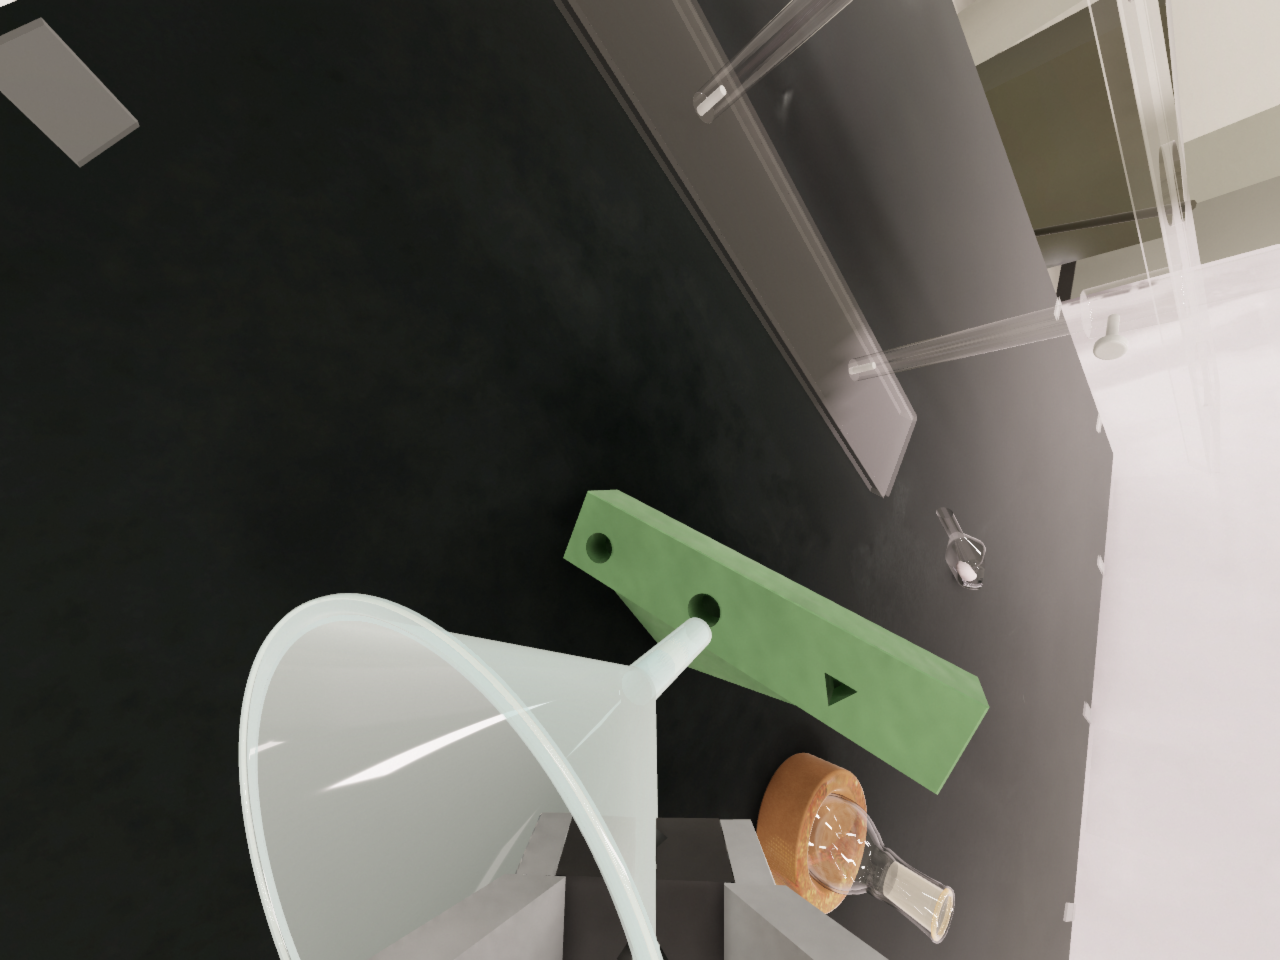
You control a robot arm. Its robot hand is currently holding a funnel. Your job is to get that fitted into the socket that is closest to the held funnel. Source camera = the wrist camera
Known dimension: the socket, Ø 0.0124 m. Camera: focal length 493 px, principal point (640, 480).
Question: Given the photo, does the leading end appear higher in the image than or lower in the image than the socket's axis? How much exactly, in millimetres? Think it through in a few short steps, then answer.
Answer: Leading end at (697, 632), socket at (703, 610)
Gap along the axis ≈ 14.1 mm
Pushed straight in, it lands at (711, 621)
Its miss has a component of 9.7 px down in the image
Scale that way ≈ 2.79 px/mm
Offset = 9.7 / 2.79 = 3.5 mm
Final answer: Lower, 3.5 mm
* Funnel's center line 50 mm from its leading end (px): (616, 706)
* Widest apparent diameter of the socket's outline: 36 px
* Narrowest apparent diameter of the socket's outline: 31 px
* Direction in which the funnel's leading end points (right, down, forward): [0.50, -0.09, 0.86]
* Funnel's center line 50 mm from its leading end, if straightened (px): (621, 689)
